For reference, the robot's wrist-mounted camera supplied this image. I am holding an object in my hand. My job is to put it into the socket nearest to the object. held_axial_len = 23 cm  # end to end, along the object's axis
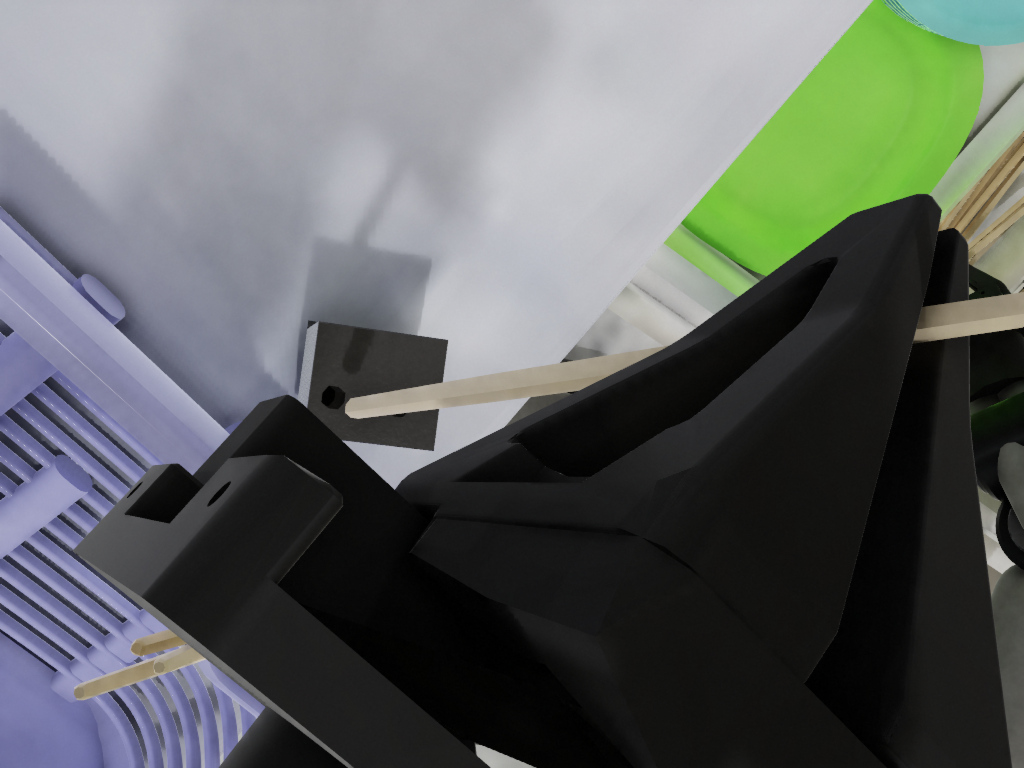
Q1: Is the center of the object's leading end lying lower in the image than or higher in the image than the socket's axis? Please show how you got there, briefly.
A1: Leading end at (353,408), socket at (333,397)
Gap along the axis ≈ 20.2 mm
Pushed straight in, it lands at (346,406)
Its miss has a component of 9.1 px down in the image
Scale that way ≈ 3.19 px/mm
Offset = 9.1 / 3.19 = 2.9 mm
Answer: lower
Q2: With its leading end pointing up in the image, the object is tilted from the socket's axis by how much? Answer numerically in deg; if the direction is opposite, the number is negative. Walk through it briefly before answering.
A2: Leading end at (353,408)
50 mm back along its center line: (419,399)
If it were straight, that would be at (374,415)
The difference has a component of 15.8 px up in the image
At about 3.98 px/mm, that's 15.8 / 3.98 = 4.0 mm
Its rear end leans asin(4.0 / 50) = 5° that way, so its leading end points down in the image
Answer: -5
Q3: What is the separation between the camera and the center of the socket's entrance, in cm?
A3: 33.1 cm
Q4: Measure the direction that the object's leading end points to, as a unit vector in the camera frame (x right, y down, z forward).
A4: [-0.47, 0.07, 0.88]
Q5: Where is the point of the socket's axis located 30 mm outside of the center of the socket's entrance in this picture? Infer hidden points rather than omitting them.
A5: (342,399)
